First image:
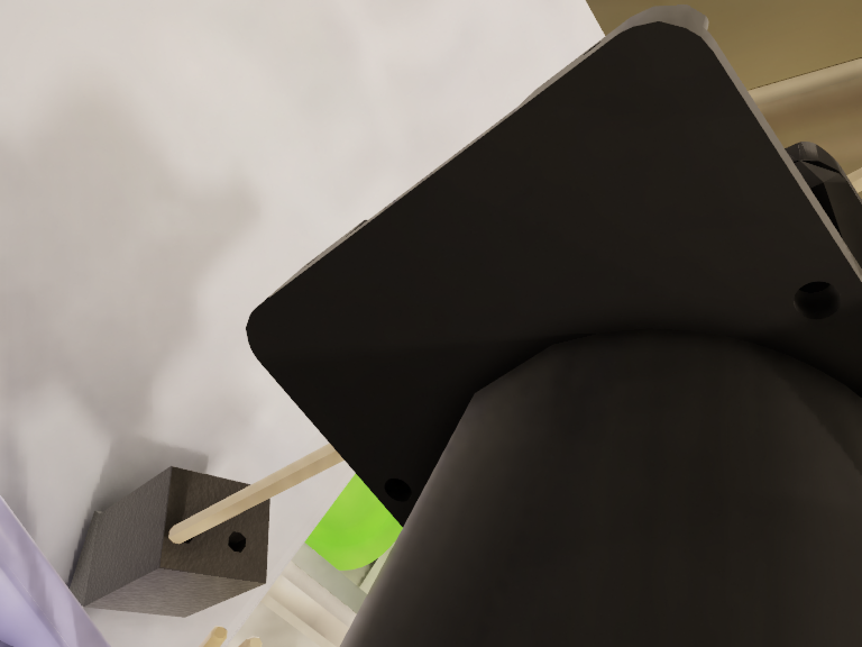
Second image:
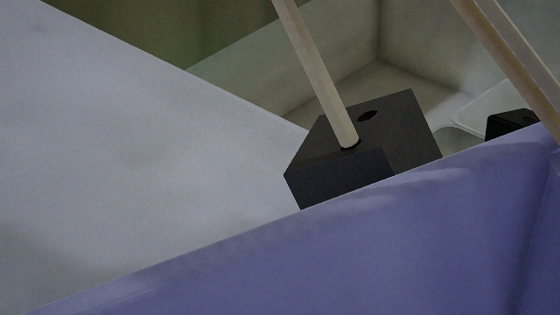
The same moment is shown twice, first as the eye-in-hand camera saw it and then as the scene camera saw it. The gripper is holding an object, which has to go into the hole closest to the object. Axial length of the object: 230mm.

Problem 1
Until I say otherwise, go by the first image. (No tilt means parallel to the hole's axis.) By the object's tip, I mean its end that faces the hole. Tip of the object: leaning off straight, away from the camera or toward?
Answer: Toward

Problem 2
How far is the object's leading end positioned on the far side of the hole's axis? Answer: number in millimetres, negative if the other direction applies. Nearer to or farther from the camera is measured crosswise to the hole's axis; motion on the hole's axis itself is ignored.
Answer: -5.2

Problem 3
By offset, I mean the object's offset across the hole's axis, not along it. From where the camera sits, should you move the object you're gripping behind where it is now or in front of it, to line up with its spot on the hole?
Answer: Behind

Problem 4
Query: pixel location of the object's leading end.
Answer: x=175, y=535

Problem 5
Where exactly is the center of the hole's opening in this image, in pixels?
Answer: x=184, y=532

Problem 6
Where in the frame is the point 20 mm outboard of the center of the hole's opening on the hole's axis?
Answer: x=214, y=516

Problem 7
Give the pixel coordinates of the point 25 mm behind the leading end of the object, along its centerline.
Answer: x=218, y=513

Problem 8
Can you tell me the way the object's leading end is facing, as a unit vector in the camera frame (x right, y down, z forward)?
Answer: [-0.73, 0.44, 0.52]

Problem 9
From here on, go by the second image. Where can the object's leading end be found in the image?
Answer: x=351, y=144

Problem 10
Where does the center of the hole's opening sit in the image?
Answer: x=350, y=145

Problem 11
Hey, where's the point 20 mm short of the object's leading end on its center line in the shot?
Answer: x=324, y=89

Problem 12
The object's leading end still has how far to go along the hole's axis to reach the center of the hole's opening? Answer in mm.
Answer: 2.3 mm

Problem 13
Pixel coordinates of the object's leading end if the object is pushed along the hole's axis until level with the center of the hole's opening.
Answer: x=353, y=150

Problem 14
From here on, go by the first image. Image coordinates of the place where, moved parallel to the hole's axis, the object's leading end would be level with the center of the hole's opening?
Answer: x=171, y=537

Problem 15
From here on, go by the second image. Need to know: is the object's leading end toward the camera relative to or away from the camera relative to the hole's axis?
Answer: Toward

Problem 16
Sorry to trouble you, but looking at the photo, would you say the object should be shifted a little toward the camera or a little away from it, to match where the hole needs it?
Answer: away
